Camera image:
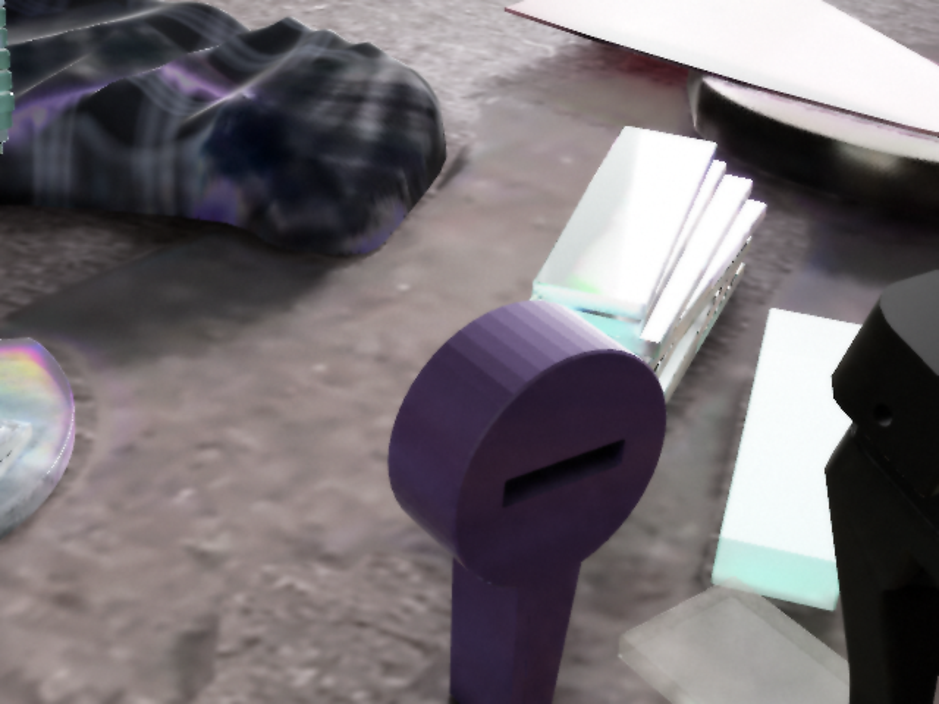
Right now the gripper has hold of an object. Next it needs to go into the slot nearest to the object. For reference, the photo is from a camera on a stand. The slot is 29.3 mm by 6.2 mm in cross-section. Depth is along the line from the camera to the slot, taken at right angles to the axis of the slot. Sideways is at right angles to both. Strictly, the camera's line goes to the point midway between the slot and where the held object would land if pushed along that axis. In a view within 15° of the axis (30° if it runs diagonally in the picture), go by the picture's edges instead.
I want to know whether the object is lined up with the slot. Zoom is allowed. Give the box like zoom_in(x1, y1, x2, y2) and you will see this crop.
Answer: zoom_in(350, 284, 770, 704)
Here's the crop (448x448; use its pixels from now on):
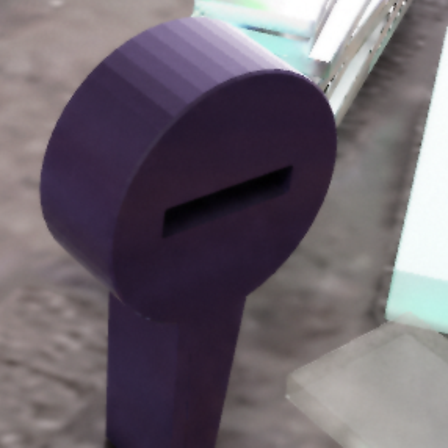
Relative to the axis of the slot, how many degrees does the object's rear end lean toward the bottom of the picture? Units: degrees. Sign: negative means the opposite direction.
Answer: 0
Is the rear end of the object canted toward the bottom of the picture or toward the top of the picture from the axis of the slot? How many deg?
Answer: 0°
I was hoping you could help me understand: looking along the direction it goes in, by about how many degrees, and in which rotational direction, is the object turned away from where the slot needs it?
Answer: 5° counterclockwise
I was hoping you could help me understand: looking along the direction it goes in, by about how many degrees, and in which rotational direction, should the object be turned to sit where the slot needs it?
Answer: 5° clockwise
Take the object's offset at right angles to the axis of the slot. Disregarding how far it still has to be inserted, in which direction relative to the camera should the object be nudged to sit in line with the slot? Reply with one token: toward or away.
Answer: toward
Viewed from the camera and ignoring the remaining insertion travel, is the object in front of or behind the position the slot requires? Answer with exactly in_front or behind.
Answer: behind
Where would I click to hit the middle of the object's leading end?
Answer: [347, 351]
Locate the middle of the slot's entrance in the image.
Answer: [228, 201]
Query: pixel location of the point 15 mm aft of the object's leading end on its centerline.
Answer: [410, 402]
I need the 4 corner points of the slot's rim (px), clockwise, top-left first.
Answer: [164, 209], [293, 164], [288, 192], [161, 239]
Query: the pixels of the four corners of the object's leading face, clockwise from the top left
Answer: [284, 374], [409, 308], [407, 330], [283, 396]
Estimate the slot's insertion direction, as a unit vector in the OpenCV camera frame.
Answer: [-0.59, -0.45, 0.67]
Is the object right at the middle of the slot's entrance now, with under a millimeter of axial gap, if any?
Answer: No
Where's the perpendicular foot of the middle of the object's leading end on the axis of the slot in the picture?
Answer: [358, 304]
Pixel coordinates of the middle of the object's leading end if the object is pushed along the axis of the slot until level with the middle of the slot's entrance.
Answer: [220, 246]
